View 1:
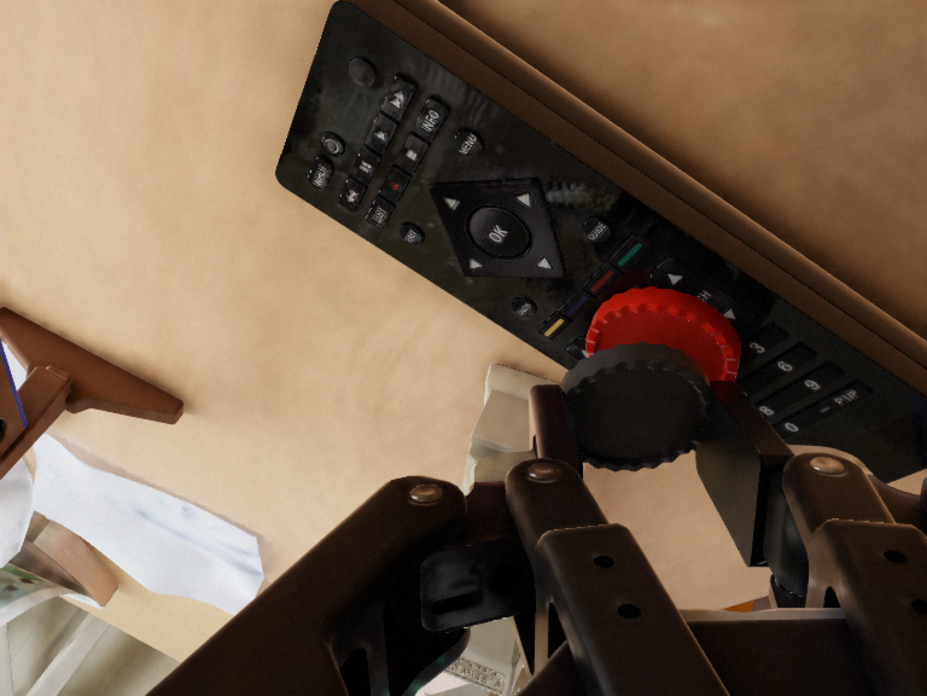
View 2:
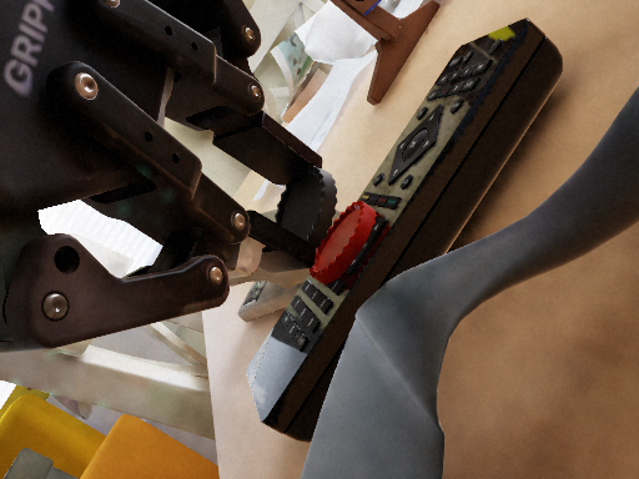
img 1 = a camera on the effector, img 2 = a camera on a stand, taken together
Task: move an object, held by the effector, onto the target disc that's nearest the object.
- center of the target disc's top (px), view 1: (658, 360)
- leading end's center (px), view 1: (630, 399)
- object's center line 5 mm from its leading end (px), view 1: (633, 416)
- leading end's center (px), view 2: (311, 214)
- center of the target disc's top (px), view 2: (334, 237)
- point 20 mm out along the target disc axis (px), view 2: (289, 207)
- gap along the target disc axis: 11.5 mm
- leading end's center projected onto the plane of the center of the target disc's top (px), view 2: (336, 231)
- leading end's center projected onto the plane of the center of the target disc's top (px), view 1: (641, 360)
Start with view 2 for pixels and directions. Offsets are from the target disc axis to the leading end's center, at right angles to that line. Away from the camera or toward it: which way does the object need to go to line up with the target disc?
toward
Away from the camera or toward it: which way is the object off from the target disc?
away
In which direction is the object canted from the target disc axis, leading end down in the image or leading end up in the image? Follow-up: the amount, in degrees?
up, 13 degrees
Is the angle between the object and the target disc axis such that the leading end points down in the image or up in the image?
up
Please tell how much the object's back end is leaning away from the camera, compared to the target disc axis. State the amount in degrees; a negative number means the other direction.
-18
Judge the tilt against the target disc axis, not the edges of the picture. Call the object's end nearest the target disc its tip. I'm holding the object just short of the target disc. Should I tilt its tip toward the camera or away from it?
Toward the camera.
